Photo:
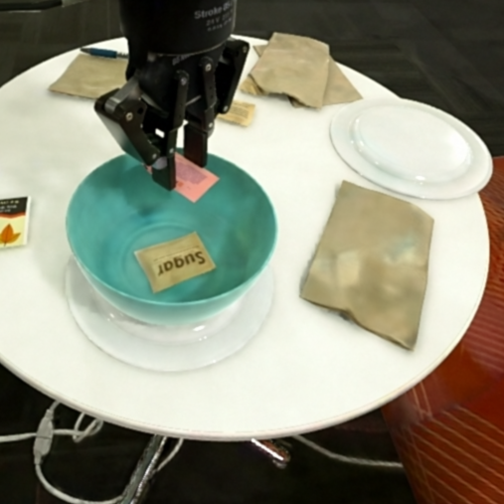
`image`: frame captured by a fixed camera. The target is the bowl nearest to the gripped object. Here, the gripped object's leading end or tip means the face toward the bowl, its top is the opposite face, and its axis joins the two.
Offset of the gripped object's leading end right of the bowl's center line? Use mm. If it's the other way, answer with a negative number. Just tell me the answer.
5.2
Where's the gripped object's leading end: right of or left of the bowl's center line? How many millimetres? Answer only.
Right, 5.2 mm
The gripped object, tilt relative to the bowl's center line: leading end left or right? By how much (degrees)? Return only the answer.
0°
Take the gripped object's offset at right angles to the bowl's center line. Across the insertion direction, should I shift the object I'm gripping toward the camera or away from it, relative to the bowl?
I should shift it toward the camera.
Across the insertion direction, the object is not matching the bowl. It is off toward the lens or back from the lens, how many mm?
Back from the lens, 33.4 mm.
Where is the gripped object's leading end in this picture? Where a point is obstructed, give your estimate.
(180, 177)
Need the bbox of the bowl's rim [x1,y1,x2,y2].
[68, 148, 275, 302]
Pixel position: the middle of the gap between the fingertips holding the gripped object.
(179, 173)
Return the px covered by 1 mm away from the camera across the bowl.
0.9
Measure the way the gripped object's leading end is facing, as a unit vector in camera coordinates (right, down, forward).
[-0.03, 0.69, 0.72]
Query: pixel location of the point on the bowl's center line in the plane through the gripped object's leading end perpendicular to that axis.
(172, 205)
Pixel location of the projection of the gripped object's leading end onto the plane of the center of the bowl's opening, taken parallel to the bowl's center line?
(180, 185)
